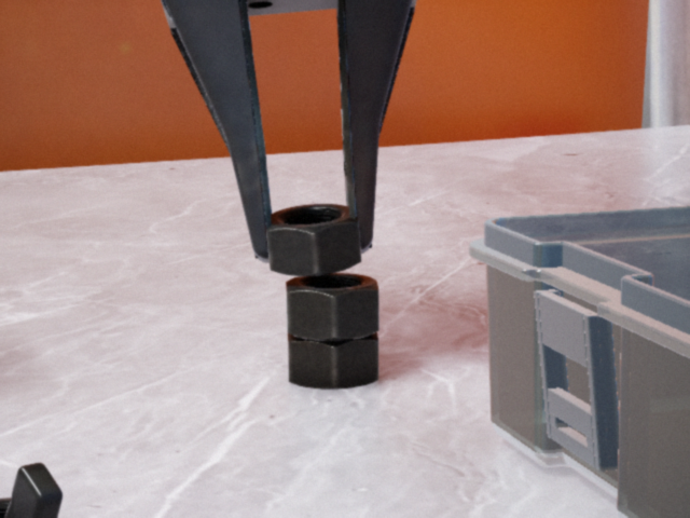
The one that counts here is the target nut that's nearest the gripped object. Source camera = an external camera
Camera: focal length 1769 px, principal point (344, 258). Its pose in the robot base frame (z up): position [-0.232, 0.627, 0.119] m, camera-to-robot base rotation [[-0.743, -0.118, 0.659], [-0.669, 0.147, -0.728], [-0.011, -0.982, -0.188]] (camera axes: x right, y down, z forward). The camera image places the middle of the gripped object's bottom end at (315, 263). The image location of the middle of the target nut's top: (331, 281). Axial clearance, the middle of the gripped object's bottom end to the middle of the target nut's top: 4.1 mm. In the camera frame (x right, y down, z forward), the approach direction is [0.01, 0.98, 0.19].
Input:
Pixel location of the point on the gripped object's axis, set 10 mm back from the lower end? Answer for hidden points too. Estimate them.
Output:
(311, 226)
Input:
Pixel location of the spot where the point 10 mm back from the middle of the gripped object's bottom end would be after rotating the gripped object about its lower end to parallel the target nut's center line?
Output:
(314, 225)
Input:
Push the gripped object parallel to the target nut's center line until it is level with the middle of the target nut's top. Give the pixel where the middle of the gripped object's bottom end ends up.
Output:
(315, 279)
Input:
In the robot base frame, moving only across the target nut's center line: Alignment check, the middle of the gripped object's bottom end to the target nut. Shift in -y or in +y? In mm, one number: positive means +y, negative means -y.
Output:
0
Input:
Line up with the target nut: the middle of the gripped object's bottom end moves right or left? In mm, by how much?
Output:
4 mm right
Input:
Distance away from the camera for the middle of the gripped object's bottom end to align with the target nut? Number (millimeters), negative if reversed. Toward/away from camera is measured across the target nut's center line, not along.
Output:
-3
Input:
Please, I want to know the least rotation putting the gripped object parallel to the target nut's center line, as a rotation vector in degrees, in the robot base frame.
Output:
[7, 1, 0]
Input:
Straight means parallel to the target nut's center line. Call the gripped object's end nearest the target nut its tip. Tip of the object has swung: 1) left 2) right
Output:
2
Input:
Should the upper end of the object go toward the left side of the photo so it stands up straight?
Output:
No
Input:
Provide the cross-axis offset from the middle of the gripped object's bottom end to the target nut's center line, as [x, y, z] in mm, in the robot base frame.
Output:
[-5.4, -0.4, 0.0]
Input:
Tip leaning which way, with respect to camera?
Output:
Away from the camera.
